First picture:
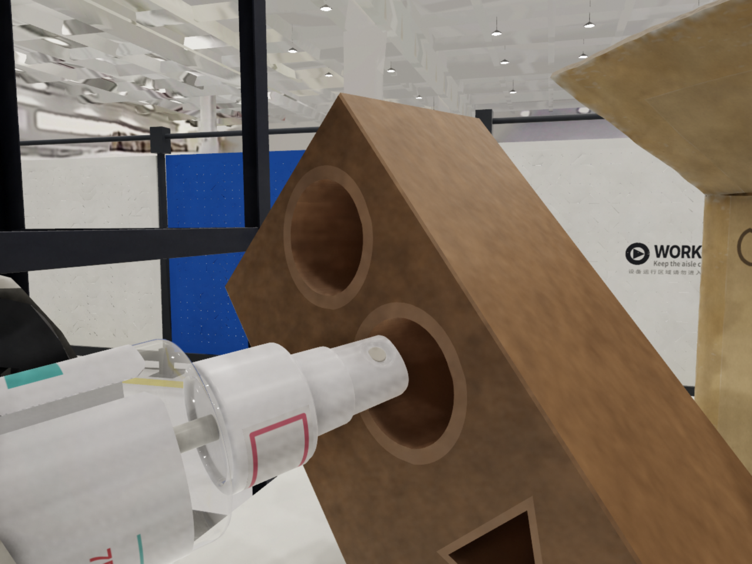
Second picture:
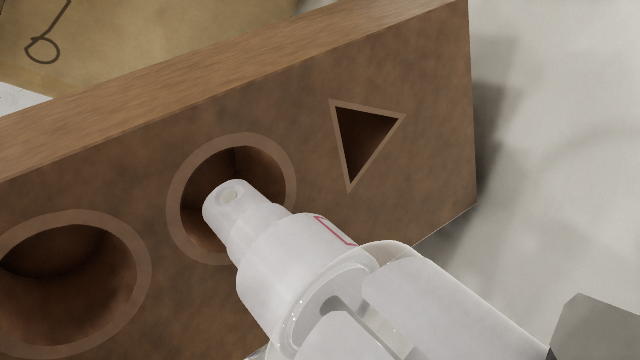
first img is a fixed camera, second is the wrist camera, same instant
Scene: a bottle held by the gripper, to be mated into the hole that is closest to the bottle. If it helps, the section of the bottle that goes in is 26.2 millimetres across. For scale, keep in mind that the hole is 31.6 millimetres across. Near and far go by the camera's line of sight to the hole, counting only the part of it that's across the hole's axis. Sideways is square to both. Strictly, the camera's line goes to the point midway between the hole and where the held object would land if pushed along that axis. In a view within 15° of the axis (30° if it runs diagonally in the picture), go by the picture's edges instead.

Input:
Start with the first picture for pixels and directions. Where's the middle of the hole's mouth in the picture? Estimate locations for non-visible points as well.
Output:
[402, 382]
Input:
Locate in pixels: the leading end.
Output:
[390, 364]
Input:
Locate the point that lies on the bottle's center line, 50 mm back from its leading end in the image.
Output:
[180, 439]
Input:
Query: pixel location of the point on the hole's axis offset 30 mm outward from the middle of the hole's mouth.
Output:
[300, 409]
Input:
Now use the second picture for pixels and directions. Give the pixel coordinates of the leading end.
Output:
[226, 201]
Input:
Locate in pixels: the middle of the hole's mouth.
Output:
[236, 200]
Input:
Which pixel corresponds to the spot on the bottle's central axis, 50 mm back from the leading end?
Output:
[350, 327]
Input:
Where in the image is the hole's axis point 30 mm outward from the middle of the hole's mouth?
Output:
[292, 245]
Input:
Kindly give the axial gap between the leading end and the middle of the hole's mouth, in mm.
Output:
4 mm
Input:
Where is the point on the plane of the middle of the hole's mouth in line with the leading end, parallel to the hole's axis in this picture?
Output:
[220, 196]
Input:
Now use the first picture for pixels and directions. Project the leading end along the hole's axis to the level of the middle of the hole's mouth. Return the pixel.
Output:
[403, 361]
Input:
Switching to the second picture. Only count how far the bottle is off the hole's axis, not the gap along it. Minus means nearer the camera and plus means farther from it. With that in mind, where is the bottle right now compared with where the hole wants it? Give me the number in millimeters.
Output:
-5 mm
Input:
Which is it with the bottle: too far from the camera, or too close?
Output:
Too close to the camera, 5 mm.
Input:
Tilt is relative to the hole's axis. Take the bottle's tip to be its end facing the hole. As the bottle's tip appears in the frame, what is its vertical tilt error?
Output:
Tip tilted up
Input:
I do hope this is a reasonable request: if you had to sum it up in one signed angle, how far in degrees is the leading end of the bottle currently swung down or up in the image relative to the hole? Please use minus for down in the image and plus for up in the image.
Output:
+4°
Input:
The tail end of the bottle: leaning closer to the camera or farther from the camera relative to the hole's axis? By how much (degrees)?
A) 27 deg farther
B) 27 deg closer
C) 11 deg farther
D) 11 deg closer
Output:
C
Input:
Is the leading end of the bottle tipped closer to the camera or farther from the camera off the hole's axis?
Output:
closer
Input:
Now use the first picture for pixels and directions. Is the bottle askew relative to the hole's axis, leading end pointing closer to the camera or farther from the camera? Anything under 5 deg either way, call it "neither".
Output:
closer
